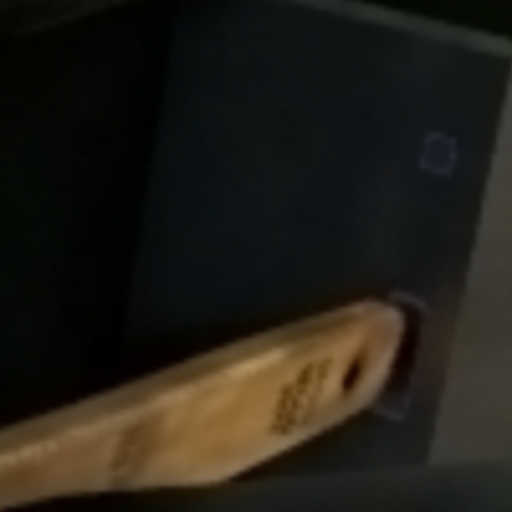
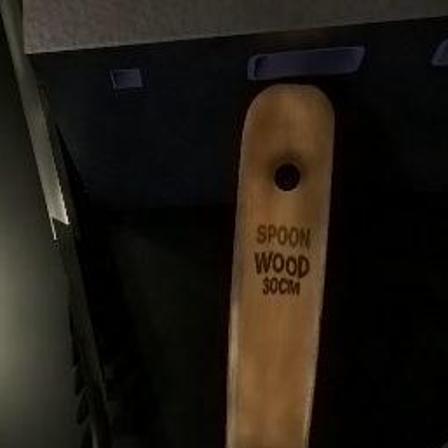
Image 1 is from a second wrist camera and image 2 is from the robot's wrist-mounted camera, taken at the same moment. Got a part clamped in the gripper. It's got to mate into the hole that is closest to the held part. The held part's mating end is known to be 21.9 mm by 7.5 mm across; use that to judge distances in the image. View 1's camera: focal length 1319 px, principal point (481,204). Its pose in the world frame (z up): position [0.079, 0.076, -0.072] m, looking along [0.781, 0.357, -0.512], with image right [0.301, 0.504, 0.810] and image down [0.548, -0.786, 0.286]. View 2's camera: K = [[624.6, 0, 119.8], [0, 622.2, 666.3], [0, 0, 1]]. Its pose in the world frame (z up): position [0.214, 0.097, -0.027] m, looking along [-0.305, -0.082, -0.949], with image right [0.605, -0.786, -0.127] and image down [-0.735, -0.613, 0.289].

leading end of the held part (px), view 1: (383,346)
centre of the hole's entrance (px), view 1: (397,356)
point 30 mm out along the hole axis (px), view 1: (300,379)
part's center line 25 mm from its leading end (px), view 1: (324,371)
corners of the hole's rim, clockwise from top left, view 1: (391,295), (425,309), (402,416), (369,401)
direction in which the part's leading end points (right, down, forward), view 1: [0.36, -0.09, 0.93]
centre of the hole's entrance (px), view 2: (304,63)
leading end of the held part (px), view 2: (290,92)
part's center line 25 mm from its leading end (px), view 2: (282,202)
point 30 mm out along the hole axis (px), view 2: (293,211)
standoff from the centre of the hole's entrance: 0.54 cm
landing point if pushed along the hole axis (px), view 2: (292,65)
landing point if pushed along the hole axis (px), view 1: (399,343)
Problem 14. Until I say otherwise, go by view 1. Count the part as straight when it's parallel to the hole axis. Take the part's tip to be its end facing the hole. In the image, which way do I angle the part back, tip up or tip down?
Tip down
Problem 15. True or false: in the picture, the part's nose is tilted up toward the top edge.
True
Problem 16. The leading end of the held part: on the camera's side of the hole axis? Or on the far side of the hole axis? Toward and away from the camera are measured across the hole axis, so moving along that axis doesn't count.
camera's side
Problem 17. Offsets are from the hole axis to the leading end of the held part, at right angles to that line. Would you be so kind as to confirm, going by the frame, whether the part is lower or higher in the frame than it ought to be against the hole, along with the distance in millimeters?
Higher, 2.6 mm
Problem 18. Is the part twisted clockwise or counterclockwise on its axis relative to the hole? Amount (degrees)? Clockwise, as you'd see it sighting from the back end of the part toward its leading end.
6.0° clockwise
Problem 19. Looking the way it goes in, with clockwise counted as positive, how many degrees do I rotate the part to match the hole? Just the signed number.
-6.0
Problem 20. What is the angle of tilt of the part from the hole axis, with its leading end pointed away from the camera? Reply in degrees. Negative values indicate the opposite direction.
10.9
